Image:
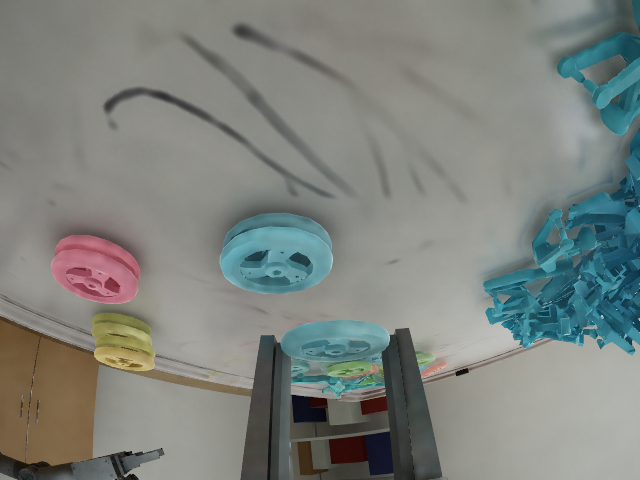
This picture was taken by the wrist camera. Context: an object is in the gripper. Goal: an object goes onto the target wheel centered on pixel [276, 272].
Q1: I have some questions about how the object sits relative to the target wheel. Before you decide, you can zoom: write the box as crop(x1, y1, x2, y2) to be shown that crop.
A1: crop(120, 120, 460, 460)
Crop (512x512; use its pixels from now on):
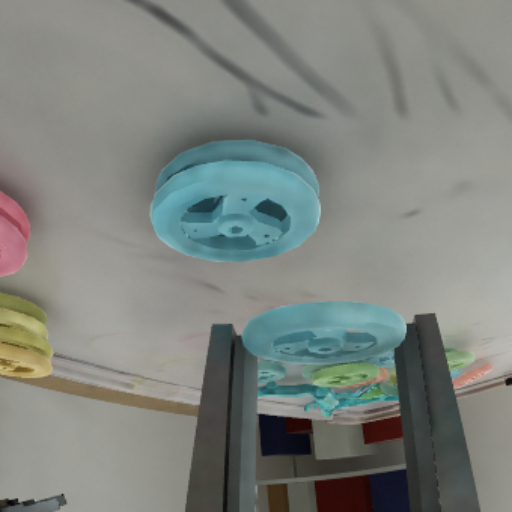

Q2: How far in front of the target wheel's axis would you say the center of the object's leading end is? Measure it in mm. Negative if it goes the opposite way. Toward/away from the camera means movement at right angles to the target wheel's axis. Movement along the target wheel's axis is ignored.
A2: -13.5

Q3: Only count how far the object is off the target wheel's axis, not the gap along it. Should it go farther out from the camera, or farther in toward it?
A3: Farther in toward the camera, 13.5 mm.

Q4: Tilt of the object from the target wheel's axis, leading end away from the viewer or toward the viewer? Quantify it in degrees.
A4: 0°

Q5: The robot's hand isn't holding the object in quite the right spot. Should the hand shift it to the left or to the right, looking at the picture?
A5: It should shift it to the left.

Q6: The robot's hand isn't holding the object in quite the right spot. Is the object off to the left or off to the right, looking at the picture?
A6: It's off to the right.
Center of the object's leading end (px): (323, 324)
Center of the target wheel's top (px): (235, 229)
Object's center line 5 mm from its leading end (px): (324, 349)
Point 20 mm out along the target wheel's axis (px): (239, 338)
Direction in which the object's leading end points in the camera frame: [-0.03, -0.83, 0.56]
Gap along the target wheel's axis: 14.4 mm
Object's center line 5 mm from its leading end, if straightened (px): (326, 349)
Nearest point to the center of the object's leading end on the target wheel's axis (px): (238, 306)
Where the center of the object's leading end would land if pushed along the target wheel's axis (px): (315, 256)
